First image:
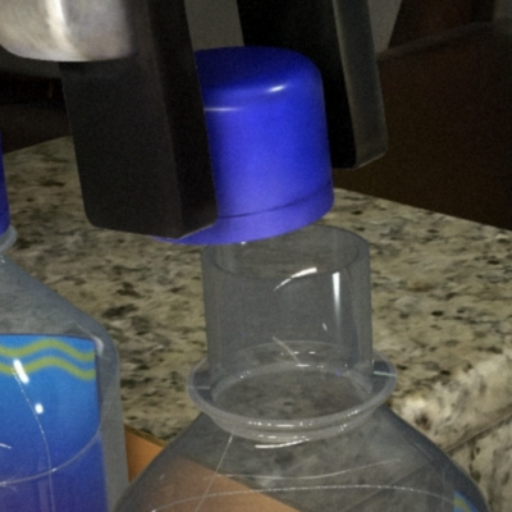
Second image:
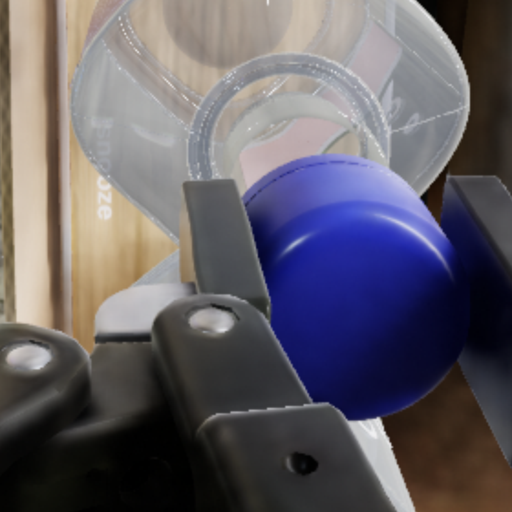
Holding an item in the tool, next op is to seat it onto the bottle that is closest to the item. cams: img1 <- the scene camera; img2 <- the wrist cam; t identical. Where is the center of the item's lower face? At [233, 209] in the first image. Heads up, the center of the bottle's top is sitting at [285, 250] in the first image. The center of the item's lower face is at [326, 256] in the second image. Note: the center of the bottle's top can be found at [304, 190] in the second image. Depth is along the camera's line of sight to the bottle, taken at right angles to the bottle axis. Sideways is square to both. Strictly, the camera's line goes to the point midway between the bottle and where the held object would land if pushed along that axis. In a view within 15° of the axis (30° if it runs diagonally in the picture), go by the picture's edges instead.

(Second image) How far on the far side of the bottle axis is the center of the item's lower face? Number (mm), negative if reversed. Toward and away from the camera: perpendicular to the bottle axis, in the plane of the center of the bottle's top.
8.4
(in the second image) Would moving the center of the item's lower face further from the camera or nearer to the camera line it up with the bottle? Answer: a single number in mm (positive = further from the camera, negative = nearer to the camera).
-8.4
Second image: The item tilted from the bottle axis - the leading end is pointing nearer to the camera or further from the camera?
Nearer
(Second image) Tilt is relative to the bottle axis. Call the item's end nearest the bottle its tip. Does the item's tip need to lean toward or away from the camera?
It needs to lean away from the camera.
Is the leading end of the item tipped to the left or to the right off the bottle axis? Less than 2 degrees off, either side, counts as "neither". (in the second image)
neither
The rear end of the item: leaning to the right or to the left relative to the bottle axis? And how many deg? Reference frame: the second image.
1 degree right
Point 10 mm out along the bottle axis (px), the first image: [282, 187]
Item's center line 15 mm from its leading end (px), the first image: [222, 113]
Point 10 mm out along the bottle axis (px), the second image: [313, 212]
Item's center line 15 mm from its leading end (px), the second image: [346, 299]
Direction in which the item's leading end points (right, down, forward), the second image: [-0.01, -0.26, 0.97]
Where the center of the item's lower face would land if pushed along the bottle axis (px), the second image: [321, 242]
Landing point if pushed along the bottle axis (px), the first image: [235, 244]
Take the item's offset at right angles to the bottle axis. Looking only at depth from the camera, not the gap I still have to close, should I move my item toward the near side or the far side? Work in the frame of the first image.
Toward the near side.
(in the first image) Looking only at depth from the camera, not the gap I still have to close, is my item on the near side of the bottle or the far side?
It's on the far side.
